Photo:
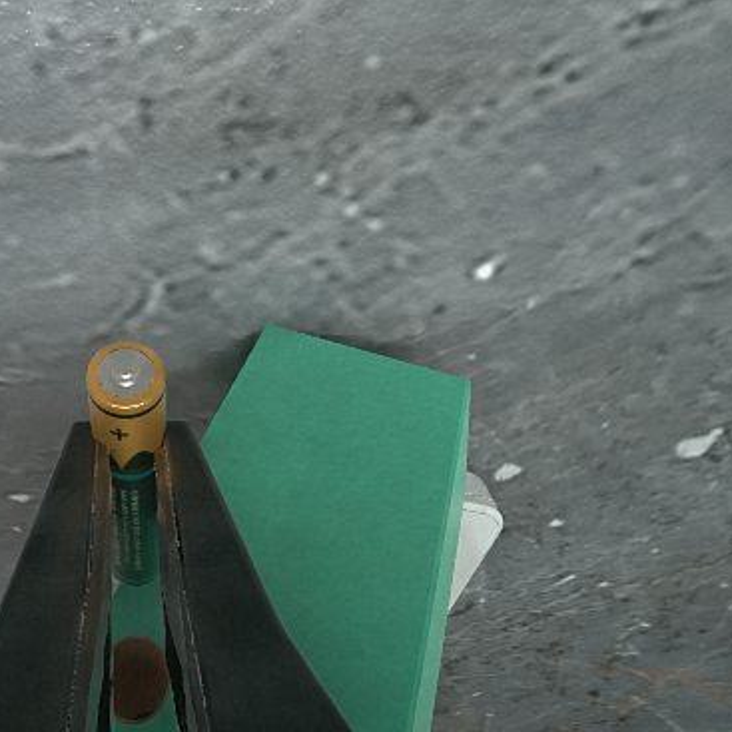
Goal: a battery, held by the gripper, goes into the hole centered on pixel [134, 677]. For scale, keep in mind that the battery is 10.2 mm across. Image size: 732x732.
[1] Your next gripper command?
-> Tilt the battery's back end 4° left and 10° farther from the camera, pivoting on its leading end. Move the battery 4.2 mm left and 6.6 mm closer to the camera. Then guide it straight in.
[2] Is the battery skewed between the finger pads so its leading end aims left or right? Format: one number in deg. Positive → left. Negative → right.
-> -1
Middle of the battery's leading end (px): x=135, y=552
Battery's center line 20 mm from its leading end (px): x=131, y=479
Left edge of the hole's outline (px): x=100, y=687
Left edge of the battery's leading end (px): x=104, y=560
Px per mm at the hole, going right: 6.4
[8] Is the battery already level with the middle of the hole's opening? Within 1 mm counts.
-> No
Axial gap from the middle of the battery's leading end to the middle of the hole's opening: 17.5 mm
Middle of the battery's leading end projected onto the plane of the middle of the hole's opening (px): x=149, y=624
